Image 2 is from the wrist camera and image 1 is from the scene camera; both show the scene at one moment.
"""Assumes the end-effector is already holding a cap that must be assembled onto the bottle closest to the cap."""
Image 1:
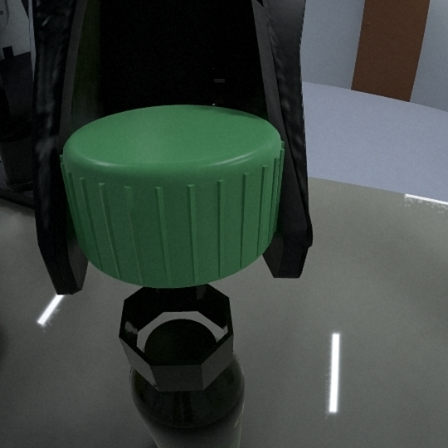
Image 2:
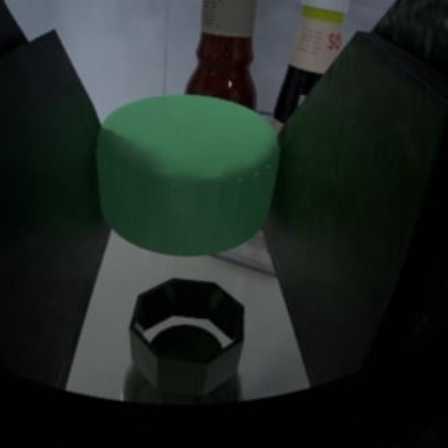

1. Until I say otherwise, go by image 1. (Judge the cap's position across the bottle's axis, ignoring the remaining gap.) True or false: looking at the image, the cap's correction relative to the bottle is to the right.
False

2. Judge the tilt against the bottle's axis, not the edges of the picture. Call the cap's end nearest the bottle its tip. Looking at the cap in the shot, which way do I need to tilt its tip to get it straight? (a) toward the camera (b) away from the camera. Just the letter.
b

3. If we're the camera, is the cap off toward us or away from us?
toward us

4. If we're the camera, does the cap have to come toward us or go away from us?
away from us

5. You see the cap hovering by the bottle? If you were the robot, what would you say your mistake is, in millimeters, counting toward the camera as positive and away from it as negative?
+3.6 mm
